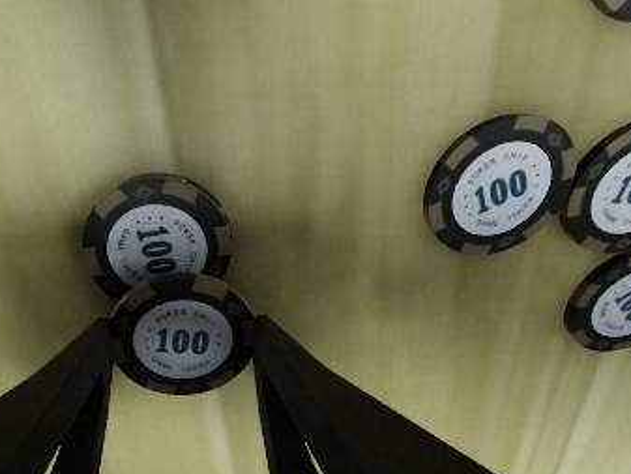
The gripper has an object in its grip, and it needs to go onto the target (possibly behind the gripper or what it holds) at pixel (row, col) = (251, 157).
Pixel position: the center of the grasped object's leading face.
[183, 334]
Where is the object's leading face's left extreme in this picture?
[109, 332]
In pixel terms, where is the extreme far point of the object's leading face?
[180, 387]
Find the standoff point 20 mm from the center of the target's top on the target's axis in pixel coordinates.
[153, 291]
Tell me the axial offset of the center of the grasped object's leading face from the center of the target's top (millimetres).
8.3 mm
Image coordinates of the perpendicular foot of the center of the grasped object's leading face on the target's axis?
[155, 266]
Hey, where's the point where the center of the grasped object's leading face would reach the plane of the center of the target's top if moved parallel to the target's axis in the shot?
[183, 316]
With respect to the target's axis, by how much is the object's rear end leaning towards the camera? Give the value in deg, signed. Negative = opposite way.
-0.6
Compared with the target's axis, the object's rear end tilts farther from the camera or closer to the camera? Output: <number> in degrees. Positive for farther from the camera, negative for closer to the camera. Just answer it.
0.6
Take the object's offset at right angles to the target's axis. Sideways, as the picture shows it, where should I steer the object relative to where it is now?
Further left
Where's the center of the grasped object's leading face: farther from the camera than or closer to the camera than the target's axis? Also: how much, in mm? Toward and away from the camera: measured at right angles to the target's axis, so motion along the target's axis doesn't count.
farther, 21.1 mm
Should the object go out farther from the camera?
No
